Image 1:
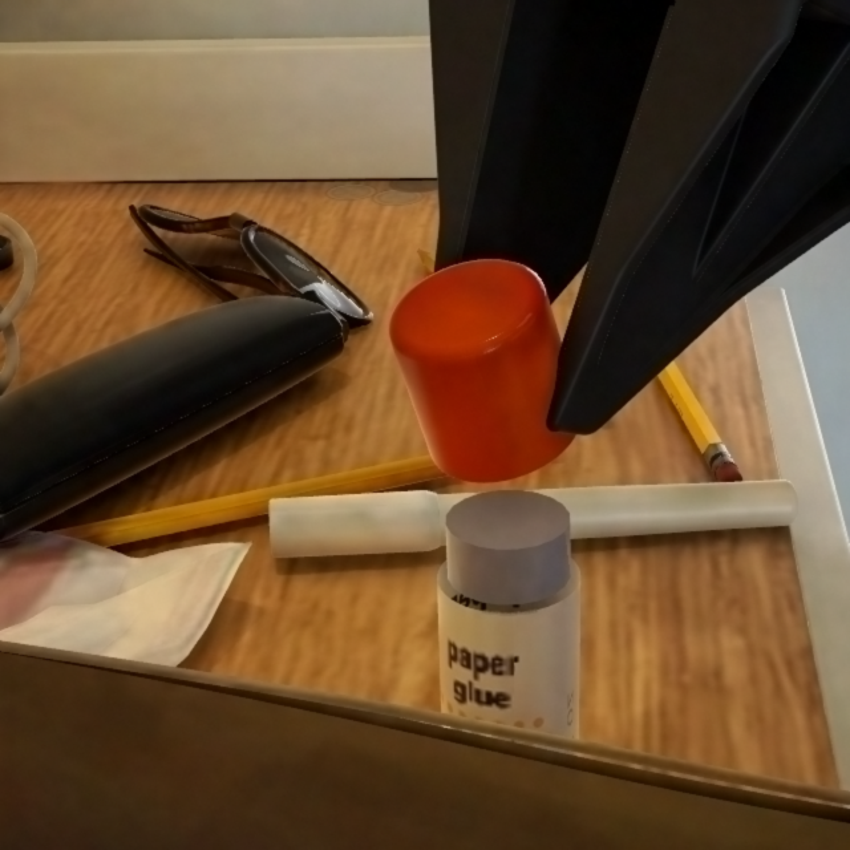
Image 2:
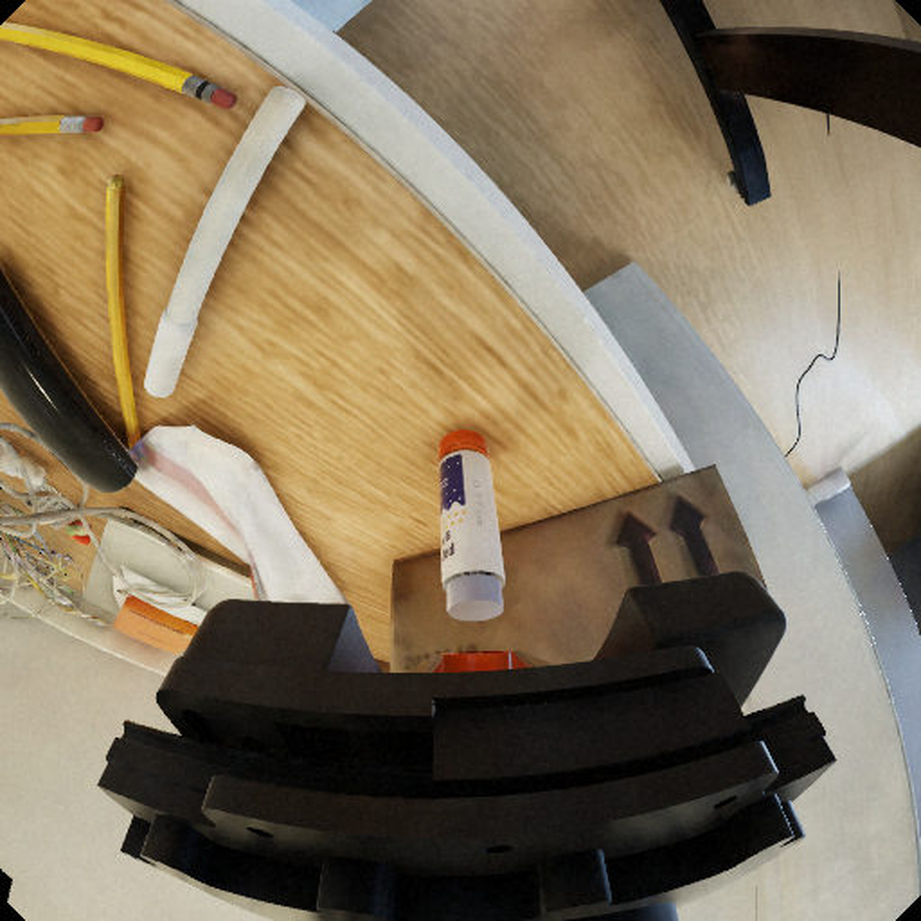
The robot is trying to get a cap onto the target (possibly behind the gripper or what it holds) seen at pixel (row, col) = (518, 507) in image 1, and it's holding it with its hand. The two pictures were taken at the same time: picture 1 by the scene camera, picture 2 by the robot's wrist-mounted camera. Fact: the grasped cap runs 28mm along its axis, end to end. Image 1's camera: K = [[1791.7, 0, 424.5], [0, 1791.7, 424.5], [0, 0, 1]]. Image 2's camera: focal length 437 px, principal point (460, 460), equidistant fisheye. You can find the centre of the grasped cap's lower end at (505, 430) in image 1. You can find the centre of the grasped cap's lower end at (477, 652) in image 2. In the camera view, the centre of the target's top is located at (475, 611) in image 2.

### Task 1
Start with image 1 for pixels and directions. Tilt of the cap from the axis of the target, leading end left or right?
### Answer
right

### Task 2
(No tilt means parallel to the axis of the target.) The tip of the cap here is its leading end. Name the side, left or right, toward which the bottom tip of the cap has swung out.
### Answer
right

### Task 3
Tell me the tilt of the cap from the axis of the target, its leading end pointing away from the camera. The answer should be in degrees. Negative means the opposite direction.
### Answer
13
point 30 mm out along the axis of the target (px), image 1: (503, 361)
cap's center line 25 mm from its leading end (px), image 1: (466, 315)
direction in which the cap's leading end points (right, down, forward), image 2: [-0.02, -0.92, 0.39]
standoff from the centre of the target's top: 17.1 mm
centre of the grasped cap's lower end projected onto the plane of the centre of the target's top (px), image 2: (475, 611)
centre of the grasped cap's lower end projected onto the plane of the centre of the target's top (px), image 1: (507, 518)

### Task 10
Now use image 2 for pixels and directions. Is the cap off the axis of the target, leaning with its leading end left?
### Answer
no

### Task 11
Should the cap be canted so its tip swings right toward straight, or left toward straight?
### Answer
Left
